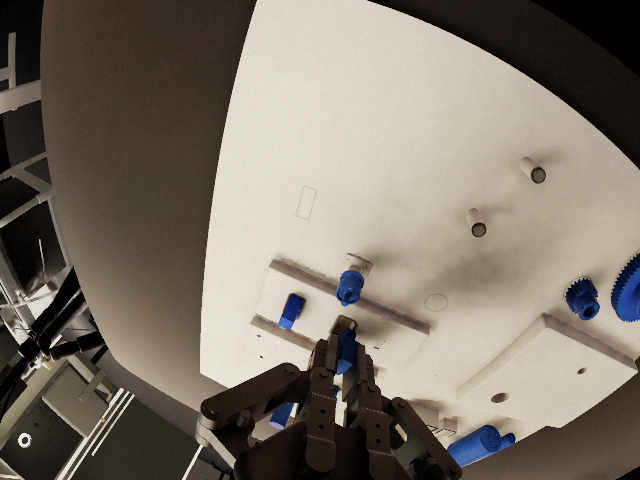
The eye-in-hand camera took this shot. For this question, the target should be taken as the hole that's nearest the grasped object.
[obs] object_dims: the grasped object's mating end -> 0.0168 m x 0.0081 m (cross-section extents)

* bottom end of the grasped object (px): [346, 335]
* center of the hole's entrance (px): [343, 328]
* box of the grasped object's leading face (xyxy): [335, 327, 356, 340]
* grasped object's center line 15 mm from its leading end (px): [342, 353]
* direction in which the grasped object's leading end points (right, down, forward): [0.21, -0.61, 0.76]
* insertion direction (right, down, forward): [0.26, -0.51, 0.82]
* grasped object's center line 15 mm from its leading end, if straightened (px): [341, 351]
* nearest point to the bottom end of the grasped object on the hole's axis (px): [342, 331]
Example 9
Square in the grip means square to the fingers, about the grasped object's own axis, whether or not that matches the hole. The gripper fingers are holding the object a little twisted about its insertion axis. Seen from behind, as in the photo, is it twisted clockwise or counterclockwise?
Clockwise
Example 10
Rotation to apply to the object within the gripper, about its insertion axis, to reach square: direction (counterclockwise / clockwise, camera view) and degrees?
counterclockwise, 14°
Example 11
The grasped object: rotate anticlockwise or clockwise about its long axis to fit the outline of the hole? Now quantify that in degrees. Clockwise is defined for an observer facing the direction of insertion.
anticlockwise, 14°
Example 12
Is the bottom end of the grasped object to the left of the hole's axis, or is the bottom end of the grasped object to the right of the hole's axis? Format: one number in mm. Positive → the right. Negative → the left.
2.9
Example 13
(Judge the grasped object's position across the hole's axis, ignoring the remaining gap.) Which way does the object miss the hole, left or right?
right
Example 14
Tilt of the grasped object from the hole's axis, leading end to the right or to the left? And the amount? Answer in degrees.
left, 4°
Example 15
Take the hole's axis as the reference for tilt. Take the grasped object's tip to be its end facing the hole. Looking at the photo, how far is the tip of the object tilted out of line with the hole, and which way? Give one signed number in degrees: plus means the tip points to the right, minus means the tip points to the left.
-4°
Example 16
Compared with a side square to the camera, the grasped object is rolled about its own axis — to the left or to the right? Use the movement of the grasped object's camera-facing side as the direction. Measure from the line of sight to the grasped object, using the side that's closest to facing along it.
right
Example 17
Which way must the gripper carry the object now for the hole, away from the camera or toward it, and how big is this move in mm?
Toward the camera, 2.8 mm.
